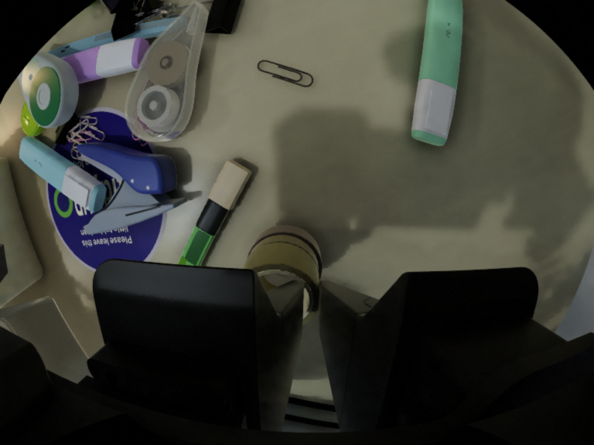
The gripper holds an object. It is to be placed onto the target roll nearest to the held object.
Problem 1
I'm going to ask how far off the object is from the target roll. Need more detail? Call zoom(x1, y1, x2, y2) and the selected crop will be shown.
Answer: zoom(200, 180, 360, 340)
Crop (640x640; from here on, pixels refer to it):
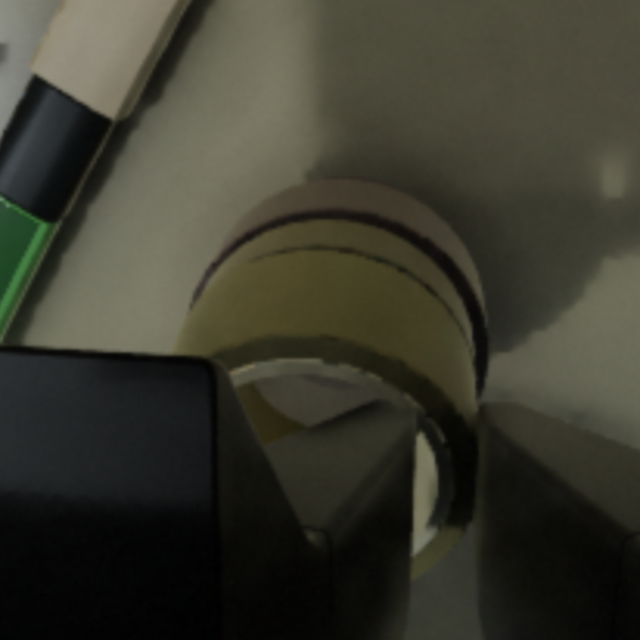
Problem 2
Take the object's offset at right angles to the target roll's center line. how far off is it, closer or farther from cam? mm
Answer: closer, 8.0 mm
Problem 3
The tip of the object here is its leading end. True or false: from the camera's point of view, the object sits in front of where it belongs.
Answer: True
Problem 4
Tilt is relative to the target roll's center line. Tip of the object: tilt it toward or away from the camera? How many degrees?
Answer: Away, 7°
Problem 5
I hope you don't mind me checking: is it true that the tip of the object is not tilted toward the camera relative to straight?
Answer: No
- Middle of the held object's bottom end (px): (321, 384)
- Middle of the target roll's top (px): (324, 390)
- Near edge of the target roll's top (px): (351, 248)
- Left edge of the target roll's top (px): (173, 360)
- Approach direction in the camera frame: [0.03, -0.26, 0.97]
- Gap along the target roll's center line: 14.5 mm
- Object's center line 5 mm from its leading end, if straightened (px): (318, 404)
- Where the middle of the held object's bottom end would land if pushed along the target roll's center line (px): (332, 332)
